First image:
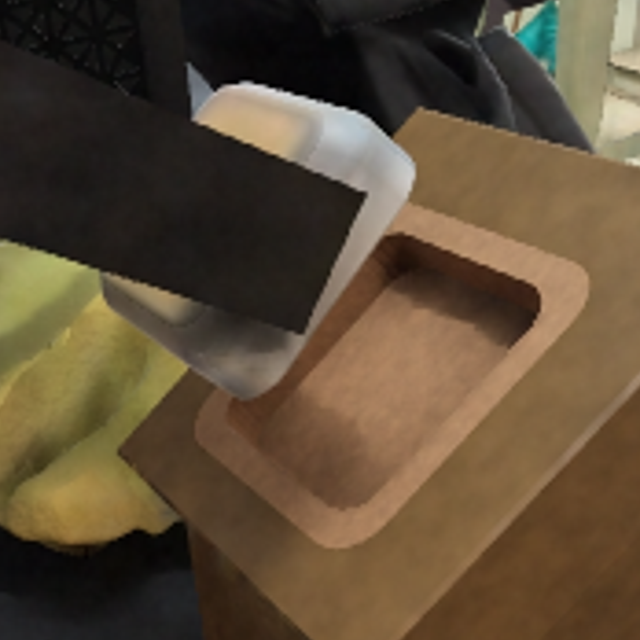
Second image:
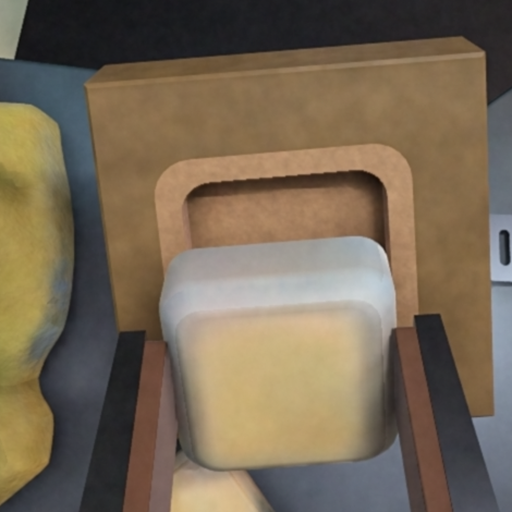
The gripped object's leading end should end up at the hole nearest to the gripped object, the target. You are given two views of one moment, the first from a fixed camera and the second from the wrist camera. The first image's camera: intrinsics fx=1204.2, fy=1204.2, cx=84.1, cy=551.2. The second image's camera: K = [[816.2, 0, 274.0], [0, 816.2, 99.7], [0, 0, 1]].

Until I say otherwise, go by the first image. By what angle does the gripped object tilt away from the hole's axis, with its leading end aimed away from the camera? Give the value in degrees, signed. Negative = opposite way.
1.3
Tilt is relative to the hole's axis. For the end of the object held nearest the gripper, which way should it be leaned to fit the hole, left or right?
right
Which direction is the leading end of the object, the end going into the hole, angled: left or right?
right
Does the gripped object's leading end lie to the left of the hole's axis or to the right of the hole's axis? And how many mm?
left, 0.2 mm
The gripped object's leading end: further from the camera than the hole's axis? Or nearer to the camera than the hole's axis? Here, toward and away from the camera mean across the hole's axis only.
further
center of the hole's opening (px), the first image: (368, 362)
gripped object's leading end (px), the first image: (273, 258)
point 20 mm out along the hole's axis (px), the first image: (287, 270)
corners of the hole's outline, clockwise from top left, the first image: (385, 223), (560, 295), (349, 524), (214, 416)
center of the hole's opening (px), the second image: (290, 272)
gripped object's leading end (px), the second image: (282, 332)
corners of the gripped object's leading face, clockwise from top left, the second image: (162, 246), (385, 230), (392, 410), (188, 423)
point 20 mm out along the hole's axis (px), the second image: (292, 326)
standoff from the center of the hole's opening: 21.8 mm
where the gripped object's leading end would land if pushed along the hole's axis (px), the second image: (281, 272)
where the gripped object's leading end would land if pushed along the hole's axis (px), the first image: (363, 358)
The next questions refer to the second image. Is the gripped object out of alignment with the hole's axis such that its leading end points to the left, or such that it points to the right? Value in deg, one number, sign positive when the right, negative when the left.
-0.1
